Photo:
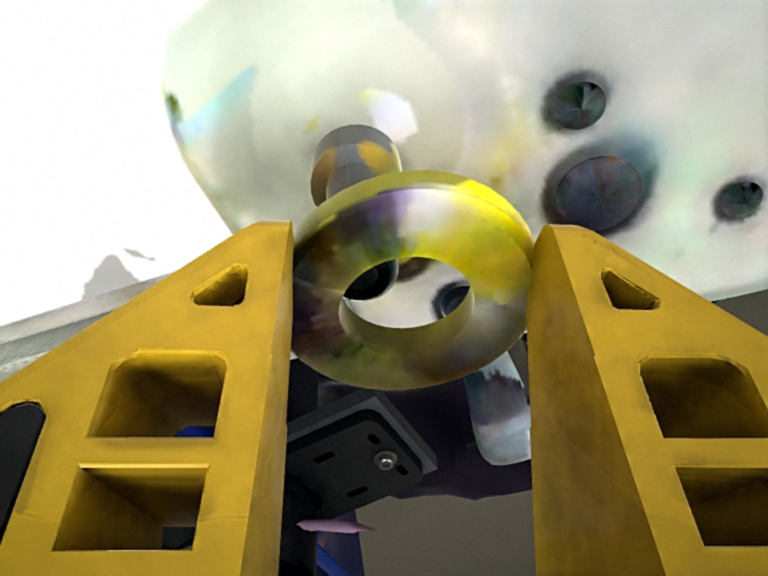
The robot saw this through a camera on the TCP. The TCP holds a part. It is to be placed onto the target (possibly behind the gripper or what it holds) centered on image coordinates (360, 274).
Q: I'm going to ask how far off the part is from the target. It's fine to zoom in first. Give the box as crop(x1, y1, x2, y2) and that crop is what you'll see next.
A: crop(220, 50, 670, 500)
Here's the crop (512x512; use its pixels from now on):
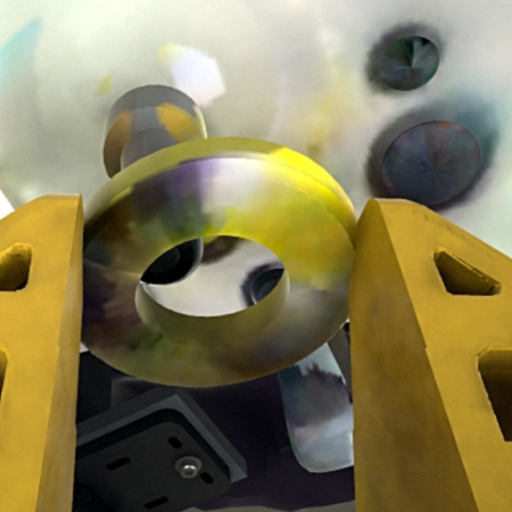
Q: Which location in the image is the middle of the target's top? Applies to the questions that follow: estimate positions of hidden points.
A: (159,255)
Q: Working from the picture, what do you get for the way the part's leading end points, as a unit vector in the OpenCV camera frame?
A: [-0.03, -0.68, 0.74]
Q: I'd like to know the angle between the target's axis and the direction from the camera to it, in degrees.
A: 37
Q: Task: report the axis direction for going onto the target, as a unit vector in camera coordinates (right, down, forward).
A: [-0.04, -0.61, 0.79]
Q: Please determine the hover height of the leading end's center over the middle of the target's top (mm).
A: 4.1
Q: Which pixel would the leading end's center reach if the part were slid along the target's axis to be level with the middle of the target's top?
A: (206,241)
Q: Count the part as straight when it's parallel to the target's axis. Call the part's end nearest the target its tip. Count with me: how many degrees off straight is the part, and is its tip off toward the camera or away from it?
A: 5 degrees, toward the camera.
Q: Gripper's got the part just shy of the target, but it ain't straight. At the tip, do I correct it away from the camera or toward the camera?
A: Away
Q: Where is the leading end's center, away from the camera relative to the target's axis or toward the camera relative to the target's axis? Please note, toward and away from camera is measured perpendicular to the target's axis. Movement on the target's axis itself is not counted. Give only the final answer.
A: toward
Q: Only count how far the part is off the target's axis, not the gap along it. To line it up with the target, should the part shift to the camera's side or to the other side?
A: the other side
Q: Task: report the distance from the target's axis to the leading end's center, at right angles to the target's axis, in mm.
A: 6.1
